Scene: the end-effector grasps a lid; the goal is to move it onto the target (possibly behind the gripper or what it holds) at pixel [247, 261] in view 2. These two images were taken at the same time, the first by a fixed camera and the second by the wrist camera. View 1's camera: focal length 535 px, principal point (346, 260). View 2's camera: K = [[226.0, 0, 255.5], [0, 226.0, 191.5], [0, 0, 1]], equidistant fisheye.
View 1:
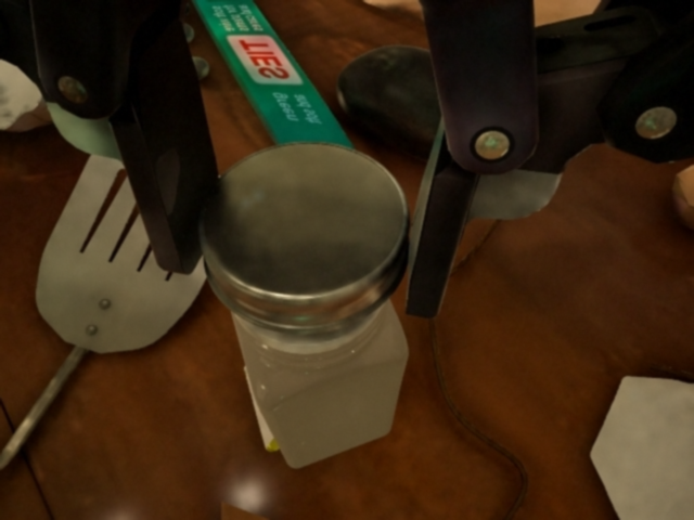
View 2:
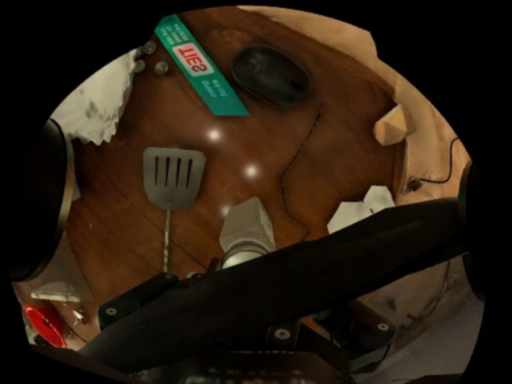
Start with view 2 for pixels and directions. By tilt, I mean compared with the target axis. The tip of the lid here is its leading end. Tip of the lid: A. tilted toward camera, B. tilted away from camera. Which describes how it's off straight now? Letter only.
B
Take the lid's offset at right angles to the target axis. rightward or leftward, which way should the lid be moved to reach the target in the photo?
leftward
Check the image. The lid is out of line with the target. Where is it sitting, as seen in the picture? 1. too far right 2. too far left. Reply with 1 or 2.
1
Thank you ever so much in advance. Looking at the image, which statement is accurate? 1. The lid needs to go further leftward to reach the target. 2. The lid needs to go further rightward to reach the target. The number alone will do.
1
